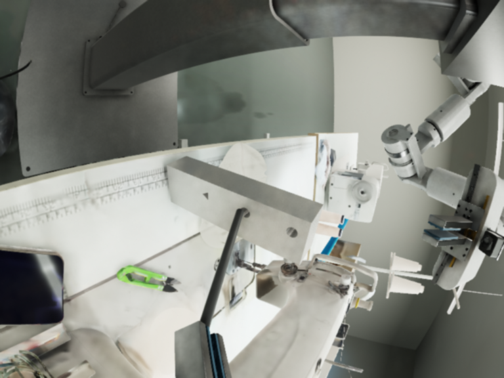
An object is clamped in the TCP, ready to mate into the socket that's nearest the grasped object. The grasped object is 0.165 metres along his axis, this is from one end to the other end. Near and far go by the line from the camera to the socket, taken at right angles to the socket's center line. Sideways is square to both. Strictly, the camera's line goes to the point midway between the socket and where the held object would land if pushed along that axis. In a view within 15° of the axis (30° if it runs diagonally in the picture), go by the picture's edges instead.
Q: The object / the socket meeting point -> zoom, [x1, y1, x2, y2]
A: [180, 160, 280, 260]
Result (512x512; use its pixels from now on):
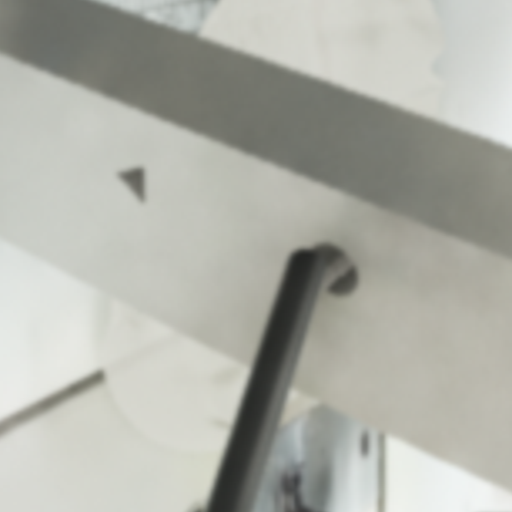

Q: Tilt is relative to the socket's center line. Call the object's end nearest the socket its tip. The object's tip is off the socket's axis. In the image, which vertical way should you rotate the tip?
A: Down

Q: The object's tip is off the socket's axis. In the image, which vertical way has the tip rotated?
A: Up

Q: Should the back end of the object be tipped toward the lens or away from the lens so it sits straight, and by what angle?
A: Away from the lens, 10°

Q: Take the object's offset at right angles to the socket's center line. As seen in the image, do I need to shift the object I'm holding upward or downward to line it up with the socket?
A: downward

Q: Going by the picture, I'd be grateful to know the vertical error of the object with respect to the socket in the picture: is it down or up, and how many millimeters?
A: Up, 3.8 mm

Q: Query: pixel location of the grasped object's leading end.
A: (307, 263)

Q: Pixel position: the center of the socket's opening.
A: (333, 269)

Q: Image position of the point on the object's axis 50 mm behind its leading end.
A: (241, 473)

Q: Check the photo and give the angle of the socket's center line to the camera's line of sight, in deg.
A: 46°

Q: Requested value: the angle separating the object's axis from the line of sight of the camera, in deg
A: 42°

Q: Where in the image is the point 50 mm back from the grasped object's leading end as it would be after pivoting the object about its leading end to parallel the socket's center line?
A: (124, 413)

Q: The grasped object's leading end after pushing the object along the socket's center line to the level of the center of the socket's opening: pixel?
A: (314, 257)

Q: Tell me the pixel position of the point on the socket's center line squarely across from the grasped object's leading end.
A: (326, 275)
